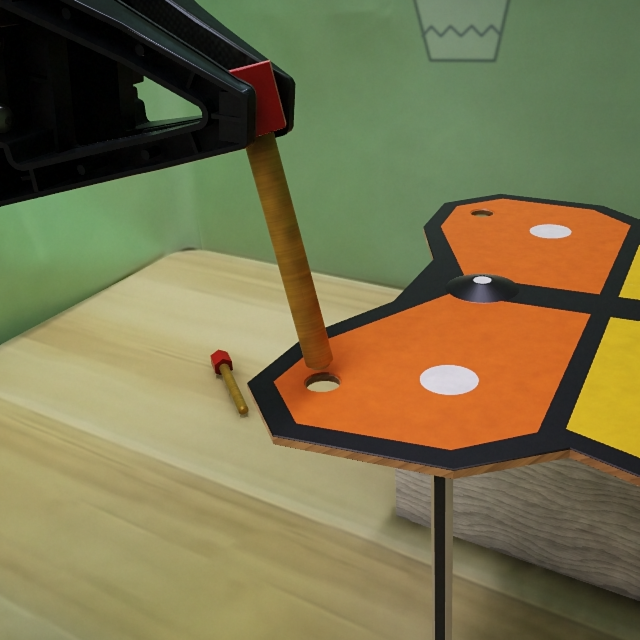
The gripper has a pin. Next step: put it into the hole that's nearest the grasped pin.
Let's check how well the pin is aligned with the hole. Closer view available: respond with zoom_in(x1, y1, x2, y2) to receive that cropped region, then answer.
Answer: zoom_in(240, 230, 400, 390)
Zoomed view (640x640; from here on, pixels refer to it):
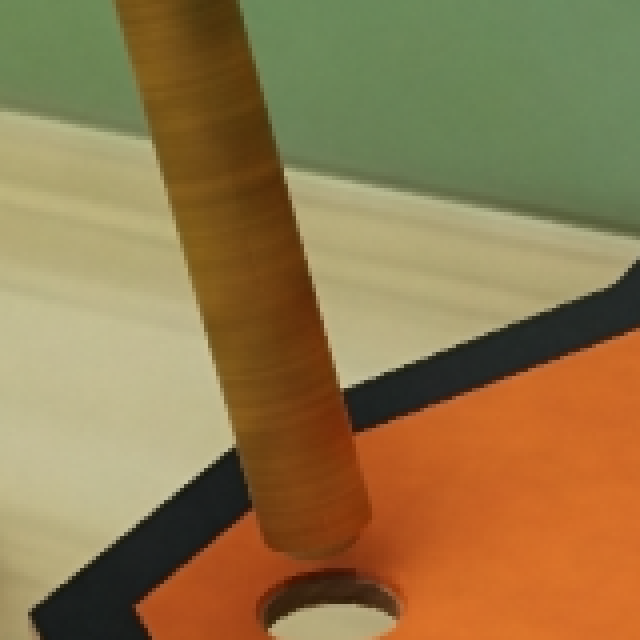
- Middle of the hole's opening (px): (331, 607)
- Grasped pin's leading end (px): (323, 544)
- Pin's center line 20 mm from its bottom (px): (252, 282)
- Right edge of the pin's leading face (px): (378, 531)
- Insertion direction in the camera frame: [0.06, 0.90, 0.44]
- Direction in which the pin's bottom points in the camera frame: [0.24, 0.91, 0.34]
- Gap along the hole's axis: 3.8 mm
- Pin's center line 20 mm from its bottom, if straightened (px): (304, 286)
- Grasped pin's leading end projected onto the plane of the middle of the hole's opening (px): (326, 591)
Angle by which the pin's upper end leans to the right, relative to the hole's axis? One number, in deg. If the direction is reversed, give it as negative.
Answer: -10
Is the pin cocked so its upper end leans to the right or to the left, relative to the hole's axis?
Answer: Left
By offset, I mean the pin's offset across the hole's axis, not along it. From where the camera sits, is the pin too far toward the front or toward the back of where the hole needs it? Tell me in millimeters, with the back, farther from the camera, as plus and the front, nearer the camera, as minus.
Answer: +2.3 mm
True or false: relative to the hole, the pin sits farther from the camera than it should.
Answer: True
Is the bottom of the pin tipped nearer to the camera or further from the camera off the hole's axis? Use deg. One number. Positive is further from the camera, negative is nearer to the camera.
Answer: -6
